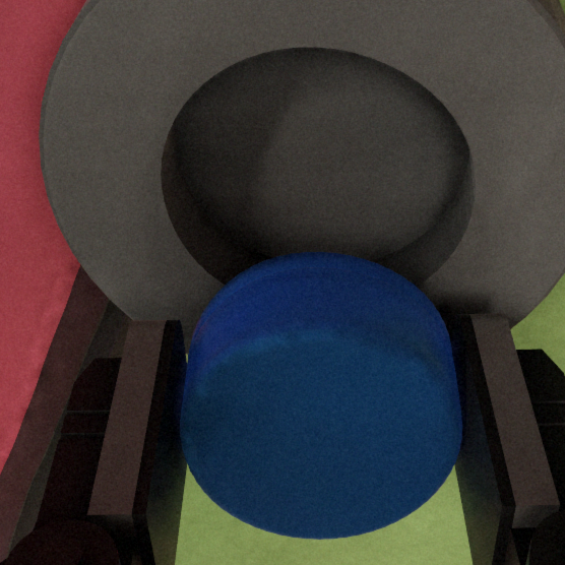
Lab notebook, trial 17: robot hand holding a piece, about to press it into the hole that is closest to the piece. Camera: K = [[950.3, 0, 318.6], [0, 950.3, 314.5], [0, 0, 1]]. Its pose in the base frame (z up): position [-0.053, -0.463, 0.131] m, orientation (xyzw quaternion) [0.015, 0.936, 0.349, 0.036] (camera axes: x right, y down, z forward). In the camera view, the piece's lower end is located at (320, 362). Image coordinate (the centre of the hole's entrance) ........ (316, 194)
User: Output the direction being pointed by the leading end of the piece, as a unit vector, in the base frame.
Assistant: [0.07, 0.13, -0.99]
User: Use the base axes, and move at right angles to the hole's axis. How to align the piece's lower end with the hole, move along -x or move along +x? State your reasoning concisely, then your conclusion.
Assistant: Move right ≈ -2.8 mm, along [-0.99, 0.13, 0.00]
Move farther from the camera ≈ -28.5 mm, along [0.13, 0.99, 0.00]
x: -2.8 × -0.99 + -28.5 × 0.13 = -0.9 mm
Final answer: -x
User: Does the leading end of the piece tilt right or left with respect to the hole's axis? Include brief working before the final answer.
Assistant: Leading end at (320, 362)
10 mm back along its center line: (320, 403)
If it were straight, that would be at (316, 409)
The difference has a component of 3.6 px right
At about 6.83 px/mm, that's 3.6 / 6.83 = 0.5 mm
Its tail end leans asin(0.5 / 10) = 3° that way, so its leading end points left
Final answer: left
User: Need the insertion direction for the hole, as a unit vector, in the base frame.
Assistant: [0.00, 0.00, -1.00]
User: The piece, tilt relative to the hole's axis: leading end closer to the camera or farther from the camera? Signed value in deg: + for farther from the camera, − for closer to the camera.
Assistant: +8
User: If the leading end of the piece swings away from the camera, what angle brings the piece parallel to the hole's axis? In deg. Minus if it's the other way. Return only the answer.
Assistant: -8
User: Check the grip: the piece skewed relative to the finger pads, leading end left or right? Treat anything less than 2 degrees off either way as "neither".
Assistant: neither
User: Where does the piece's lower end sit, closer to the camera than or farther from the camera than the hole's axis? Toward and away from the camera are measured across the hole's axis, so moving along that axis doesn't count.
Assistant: farther
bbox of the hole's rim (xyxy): [161, 47, 475, 312]
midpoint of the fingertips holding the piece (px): (318, 387)
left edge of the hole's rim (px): (159, 179)
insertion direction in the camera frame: [0.06, -0.66, 0.75]
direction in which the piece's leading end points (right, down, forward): [0.00, -0.55, 0.83]
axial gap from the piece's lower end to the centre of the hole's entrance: 3.5 mm
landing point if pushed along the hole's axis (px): (321, 347)
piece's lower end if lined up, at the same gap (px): (314, 208)
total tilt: 8 degrees
